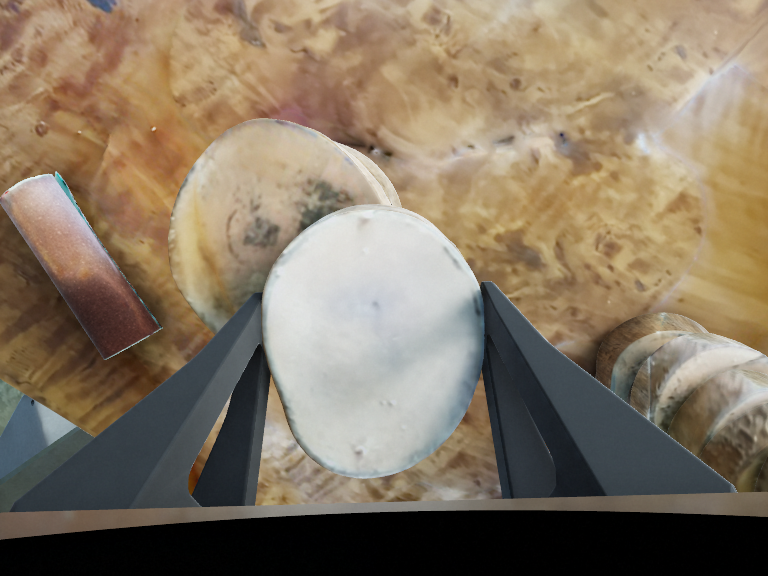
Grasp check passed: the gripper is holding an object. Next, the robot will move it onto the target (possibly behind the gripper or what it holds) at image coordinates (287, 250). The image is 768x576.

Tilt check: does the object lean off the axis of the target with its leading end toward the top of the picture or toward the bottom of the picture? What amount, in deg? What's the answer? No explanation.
3° down
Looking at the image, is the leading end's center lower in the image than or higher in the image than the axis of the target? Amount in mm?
23.5 mm lower
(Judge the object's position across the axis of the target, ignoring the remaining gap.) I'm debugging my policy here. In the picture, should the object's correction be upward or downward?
Upward
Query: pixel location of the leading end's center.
(368, 326)
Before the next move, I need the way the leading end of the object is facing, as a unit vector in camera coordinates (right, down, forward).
[0.01, -0.12, 0.99]
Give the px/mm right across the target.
3.1
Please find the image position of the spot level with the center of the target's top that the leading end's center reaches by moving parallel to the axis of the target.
(369, 322)
